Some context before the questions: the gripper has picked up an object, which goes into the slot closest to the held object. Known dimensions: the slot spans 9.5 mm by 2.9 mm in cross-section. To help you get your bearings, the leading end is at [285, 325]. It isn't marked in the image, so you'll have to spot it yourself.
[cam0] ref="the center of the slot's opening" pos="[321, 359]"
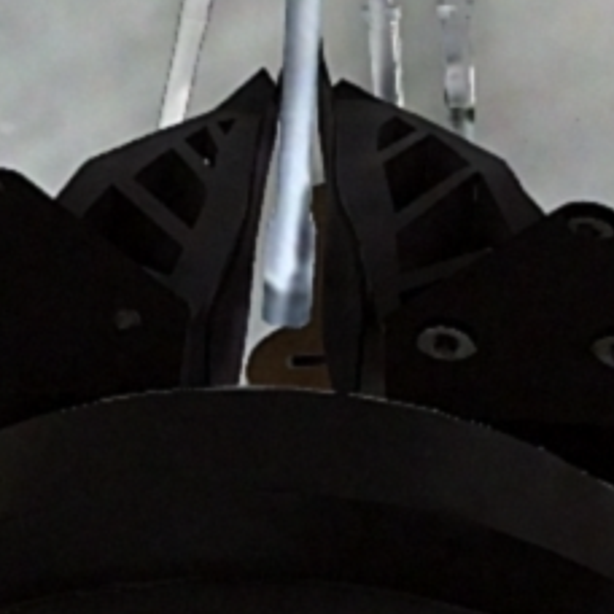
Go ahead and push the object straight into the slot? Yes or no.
No. Swing the object's rear end 9 deg to the left and 6 deg further from the camera, pivoting on its leading end. Move the object 5 mm to the right and 6 mm nearer to the camera. Then push it straight in.
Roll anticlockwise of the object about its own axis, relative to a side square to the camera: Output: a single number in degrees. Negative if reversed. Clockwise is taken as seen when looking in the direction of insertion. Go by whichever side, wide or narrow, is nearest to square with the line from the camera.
1
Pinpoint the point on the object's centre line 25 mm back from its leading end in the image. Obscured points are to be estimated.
[292, 198]
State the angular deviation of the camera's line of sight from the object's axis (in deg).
50
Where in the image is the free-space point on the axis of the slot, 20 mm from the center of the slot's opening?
[308, 253]
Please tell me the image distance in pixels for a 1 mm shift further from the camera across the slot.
3.7
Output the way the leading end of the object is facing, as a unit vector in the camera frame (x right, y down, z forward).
[-0.06, 0.85, 0.53]
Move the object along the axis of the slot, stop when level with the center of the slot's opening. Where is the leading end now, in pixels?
[287, 343]
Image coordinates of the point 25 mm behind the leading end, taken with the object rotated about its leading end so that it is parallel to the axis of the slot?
[267, 191]
